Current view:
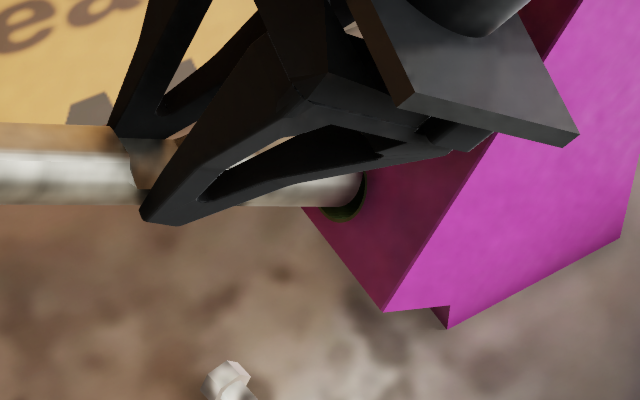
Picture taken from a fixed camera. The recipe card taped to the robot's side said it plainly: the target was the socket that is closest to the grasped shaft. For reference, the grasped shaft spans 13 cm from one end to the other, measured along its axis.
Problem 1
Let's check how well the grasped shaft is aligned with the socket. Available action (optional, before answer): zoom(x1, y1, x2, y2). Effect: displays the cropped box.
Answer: zoom(260, 60, 440, 240)
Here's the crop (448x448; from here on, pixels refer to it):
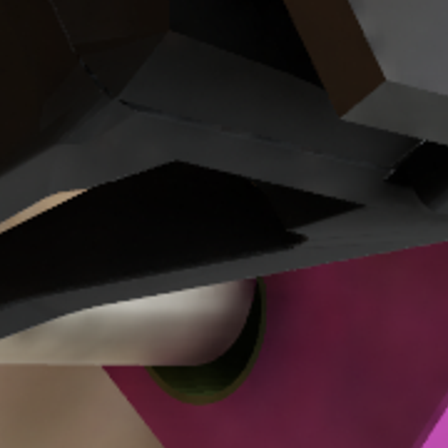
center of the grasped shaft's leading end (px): (204, 275)
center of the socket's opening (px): (196, 304)
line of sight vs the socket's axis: 46°
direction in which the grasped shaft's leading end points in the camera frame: [0.75, 0.01, 0.66]
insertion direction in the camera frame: [0.73, -0.04, 0.69]
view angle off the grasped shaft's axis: 48°
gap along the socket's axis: 1.5 mm
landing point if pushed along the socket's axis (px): (213, 275)

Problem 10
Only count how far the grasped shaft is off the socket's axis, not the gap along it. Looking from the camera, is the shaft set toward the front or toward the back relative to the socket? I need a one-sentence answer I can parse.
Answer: It is set toward the front.

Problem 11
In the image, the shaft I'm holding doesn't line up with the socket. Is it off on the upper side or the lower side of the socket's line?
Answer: upper

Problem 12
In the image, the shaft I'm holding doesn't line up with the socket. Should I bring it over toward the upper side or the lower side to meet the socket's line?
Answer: lower

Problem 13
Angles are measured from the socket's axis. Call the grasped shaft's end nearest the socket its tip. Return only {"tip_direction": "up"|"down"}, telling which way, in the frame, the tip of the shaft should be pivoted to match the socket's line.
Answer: {"tip_direction": "up"}

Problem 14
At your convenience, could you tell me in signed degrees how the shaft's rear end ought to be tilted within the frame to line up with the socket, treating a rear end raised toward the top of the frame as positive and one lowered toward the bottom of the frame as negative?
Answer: -3°
